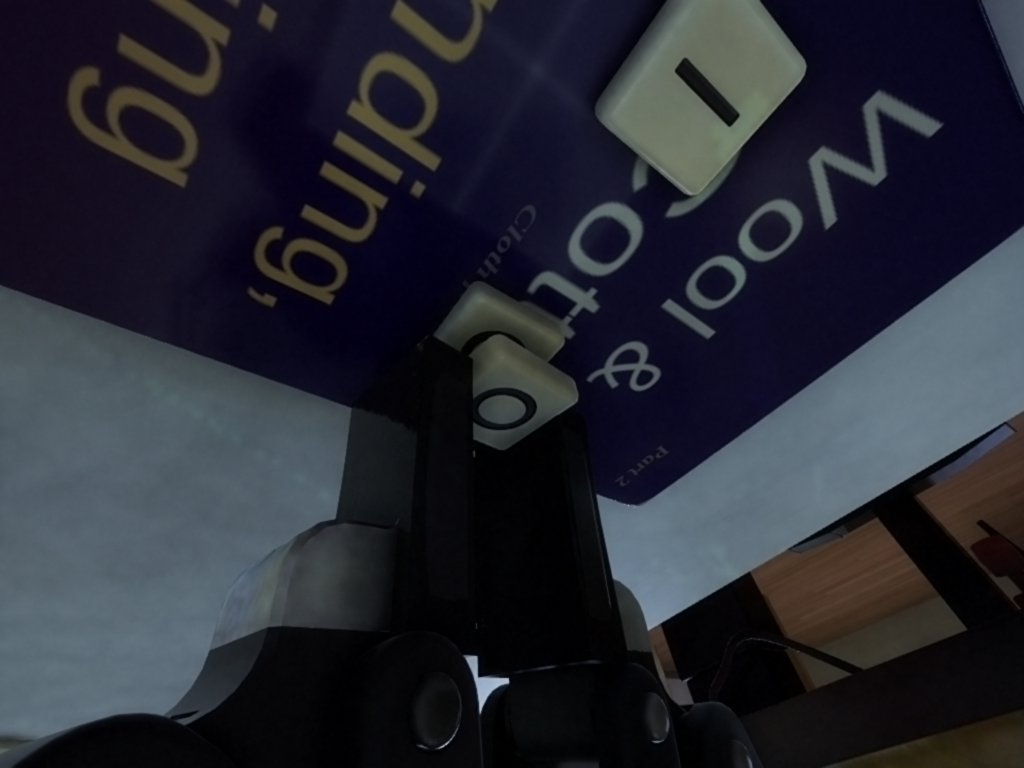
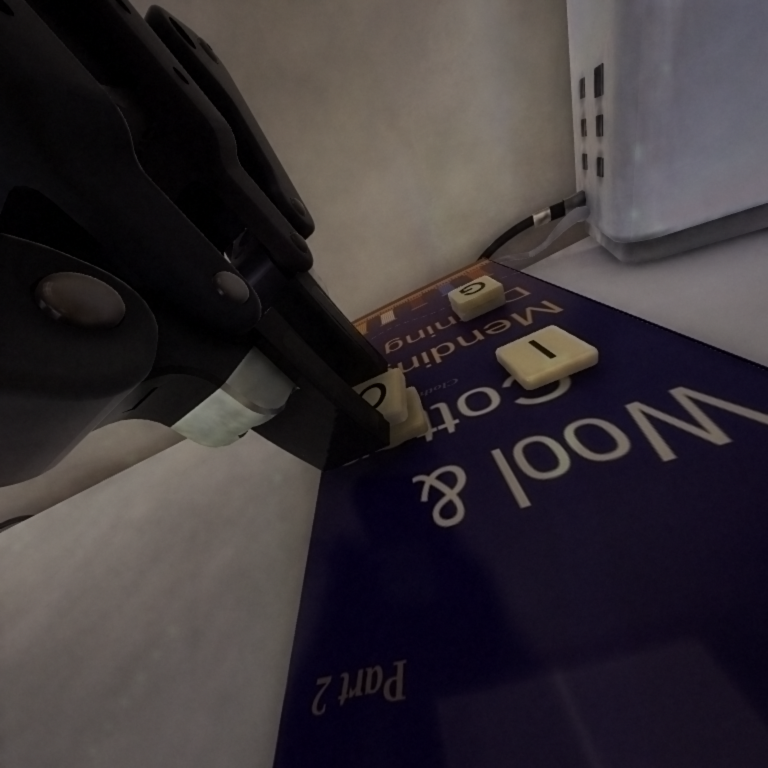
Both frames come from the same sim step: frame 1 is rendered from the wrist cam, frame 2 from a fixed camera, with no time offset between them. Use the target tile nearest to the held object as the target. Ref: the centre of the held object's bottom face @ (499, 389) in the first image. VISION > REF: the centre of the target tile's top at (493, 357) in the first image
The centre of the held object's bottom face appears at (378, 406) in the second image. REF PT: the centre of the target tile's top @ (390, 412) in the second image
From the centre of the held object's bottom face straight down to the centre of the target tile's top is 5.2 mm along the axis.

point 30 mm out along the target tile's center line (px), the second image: (342, 332)
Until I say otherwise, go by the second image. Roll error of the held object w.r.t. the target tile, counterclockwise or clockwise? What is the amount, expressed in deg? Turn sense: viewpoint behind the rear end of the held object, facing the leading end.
7° clockwise
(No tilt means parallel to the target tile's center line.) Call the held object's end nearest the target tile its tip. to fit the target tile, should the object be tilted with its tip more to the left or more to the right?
left
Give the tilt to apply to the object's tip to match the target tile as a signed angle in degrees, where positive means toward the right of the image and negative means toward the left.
-6°
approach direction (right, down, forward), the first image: [-0.14, -0.68, 0.72]
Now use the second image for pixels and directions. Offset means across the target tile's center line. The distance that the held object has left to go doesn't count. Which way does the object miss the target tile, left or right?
left
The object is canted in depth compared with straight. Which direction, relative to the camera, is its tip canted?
Away from the camera
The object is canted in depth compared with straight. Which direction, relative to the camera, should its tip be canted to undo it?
Toward the camera
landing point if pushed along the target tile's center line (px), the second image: (385, 418)
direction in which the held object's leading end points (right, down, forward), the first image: [-0.13, -0.75, 0.64]
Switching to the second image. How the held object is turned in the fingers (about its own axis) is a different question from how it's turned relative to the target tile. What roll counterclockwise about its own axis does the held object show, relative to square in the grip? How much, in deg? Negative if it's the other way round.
0
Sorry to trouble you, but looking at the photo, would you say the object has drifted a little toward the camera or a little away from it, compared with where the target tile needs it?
toward
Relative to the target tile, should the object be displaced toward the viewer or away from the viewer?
Away from the viewer
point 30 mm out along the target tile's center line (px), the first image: (519, 508)
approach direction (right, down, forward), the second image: [0.42, 0.74, 0.52]
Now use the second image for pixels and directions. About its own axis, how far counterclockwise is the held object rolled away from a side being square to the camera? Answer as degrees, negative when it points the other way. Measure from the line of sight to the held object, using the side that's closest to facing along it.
-29
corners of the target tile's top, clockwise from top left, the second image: (363, 404), (414, 383), (425, 421), (363, 445)
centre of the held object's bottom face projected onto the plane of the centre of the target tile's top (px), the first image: (495, 369)
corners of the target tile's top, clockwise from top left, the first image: (477, 290), (571, 341), (505, 411), (415, 373)
